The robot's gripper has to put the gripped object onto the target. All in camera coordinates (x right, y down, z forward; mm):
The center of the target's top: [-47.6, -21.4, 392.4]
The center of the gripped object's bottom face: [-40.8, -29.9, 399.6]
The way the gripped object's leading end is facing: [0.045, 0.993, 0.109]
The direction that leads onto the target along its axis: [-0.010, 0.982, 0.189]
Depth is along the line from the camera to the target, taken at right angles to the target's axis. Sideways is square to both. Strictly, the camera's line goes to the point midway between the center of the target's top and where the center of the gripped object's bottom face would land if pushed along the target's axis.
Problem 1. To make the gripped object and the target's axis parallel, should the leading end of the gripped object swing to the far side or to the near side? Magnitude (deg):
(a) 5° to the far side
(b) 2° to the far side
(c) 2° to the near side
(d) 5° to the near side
a
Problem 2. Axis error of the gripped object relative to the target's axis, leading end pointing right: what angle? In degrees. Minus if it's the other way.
3
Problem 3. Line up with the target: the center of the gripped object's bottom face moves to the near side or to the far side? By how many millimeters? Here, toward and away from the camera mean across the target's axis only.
near side, 8 mm
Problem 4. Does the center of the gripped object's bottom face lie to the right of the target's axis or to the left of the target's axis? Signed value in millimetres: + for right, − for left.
8
